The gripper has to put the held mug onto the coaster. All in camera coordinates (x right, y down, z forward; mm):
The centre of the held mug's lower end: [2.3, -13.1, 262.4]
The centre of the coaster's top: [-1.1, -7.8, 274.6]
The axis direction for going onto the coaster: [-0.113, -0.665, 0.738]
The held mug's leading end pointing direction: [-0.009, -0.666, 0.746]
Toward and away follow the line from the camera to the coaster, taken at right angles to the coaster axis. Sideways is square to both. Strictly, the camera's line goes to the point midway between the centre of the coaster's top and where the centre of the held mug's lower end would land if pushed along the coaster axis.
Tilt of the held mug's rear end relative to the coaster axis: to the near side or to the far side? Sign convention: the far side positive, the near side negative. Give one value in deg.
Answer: -1

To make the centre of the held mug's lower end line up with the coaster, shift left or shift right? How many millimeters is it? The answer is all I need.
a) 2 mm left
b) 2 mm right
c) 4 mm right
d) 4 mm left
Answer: d

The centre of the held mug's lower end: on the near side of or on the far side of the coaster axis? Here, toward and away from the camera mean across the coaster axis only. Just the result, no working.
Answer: near side

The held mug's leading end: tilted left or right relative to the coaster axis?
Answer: right
